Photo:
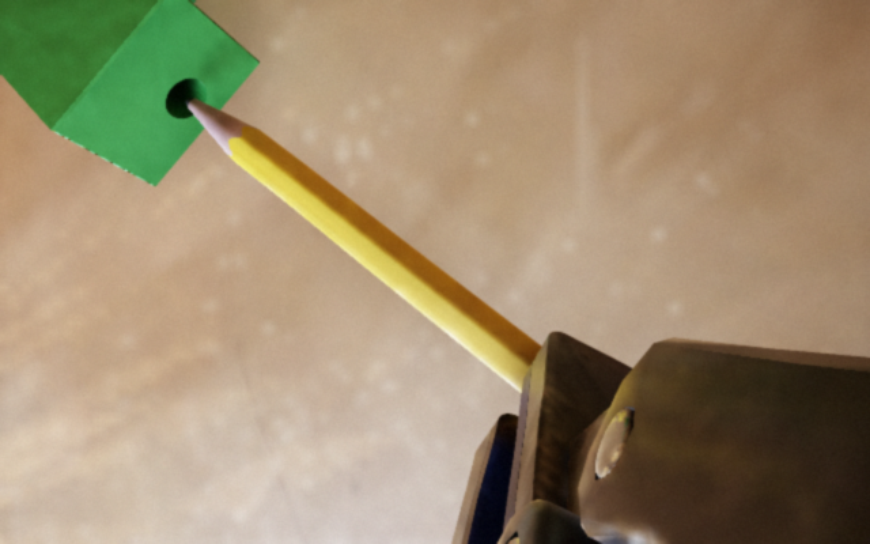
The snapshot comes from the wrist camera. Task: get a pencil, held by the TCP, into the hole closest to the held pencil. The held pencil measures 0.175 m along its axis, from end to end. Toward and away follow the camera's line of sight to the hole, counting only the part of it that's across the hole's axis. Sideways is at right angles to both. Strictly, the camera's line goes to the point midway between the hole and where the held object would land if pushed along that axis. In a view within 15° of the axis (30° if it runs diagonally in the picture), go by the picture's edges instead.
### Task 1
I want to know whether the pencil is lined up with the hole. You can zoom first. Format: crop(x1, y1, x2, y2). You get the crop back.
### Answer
crop(110, 40, 320, 250)
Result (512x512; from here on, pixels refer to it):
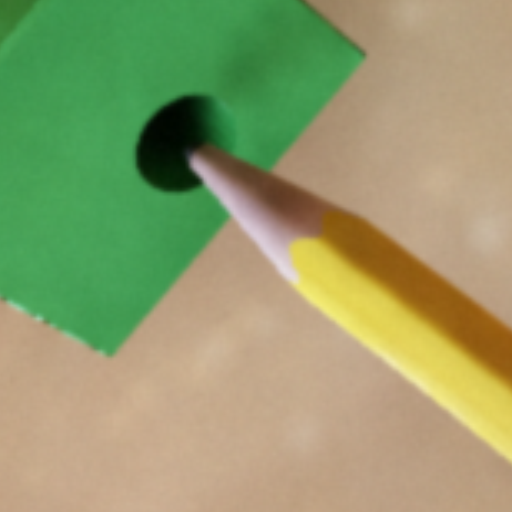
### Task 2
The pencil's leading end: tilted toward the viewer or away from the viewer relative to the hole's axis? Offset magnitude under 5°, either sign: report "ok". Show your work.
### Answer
If it were straight, the pencil would be seen about 45° from end-on
It's seen about 46° from end-on
Its tail end leans 46 - 45 = 1° away from the viewer, so its leading end points toward the viewer
Answer: ok
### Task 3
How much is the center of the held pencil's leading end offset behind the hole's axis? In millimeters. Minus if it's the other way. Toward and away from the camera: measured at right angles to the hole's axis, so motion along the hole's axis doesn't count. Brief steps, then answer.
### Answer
Leading end at (192, 148), hole at (187, 143)
Gap along the axis ≈ 2.7 mm
Pushed straight in, it lands at (172, 129)
Its miss has a component of 21.0 px toward the viewer
Scale that way ≈ 10.19 px/mm
Offset = 21.0 / 10.19 = 2.1 mm
Answer: -2.1
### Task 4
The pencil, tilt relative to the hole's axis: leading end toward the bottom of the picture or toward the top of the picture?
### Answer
down
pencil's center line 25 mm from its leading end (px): (412, 320)
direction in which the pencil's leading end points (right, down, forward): [-0.71, -0.55, 0.44]
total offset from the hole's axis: 2.1 mm
